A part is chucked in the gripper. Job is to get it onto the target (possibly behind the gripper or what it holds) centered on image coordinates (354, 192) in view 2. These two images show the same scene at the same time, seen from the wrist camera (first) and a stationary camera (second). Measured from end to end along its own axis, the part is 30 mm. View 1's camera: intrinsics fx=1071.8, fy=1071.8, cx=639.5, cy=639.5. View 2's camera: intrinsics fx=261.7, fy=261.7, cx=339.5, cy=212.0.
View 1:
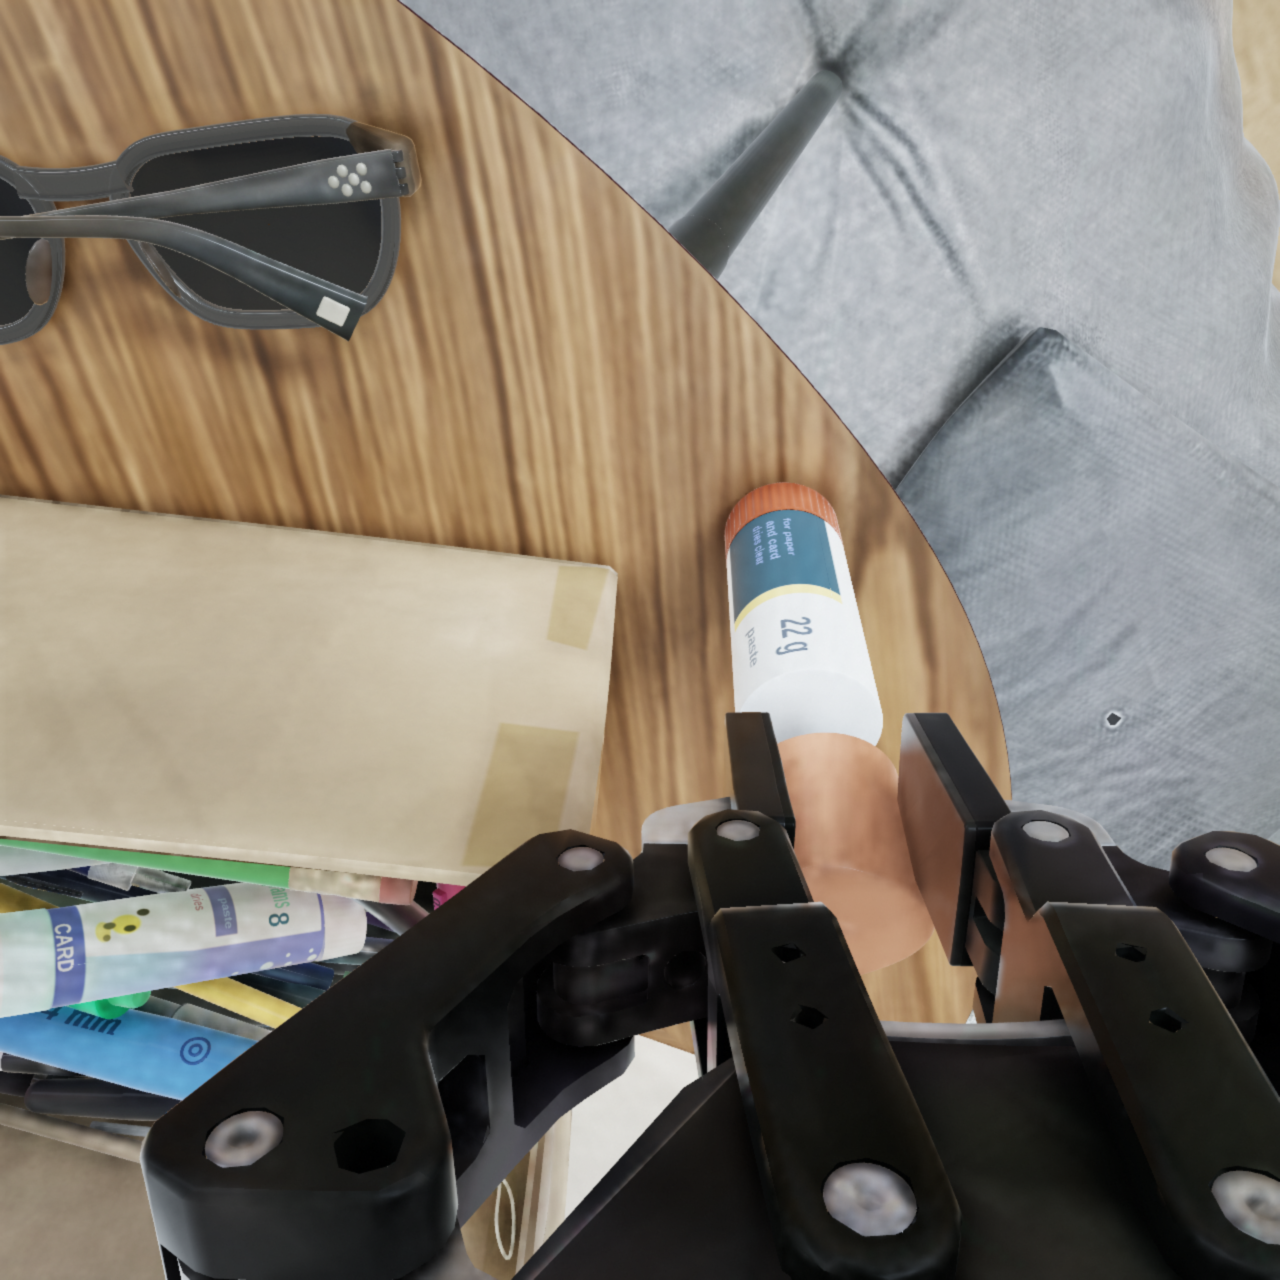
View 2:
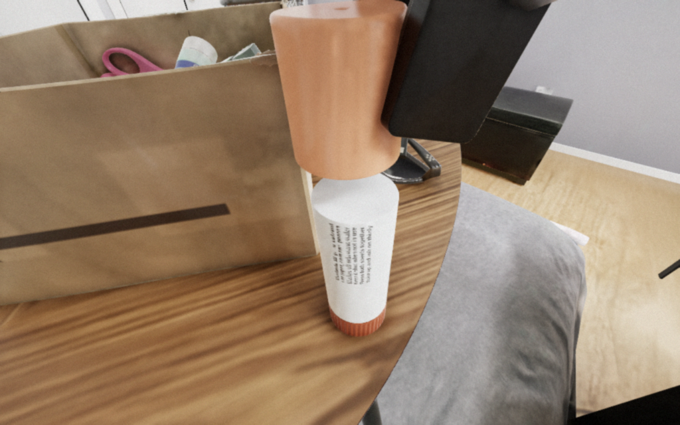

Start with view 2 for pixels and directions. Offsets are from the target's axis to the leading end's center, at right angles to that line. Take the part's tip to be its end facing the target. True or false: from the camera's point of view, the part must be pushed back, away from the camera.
True
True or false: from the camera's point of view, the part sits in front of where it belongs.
True
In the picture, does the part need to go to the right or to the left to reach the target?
It needs to go to the right.
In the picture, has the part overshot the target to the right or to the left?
It has overshot to the left.
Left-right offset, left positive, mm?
1.7 mm
